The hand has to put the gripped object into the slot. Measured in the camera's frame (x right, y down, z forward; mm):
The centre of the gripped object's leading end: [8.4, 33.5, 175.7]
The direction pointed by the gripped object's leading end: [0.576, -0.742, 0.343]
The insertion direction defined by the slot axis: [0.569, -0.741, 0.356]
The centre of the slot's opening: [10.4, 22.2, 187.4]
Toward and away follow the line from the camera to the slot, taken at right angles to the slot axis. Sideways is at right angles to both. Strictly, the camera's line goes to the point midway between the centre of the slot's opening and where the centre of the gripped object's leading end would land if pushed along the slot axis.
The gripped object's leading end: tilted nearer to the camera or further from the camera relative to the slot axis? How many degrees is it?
nearer, 1°
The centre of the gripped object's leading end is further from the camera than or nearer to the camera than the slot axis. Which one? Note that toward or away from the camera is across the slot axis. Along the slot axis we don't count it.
nearer
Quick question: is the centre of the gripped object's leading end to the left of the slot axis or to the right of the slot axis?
right
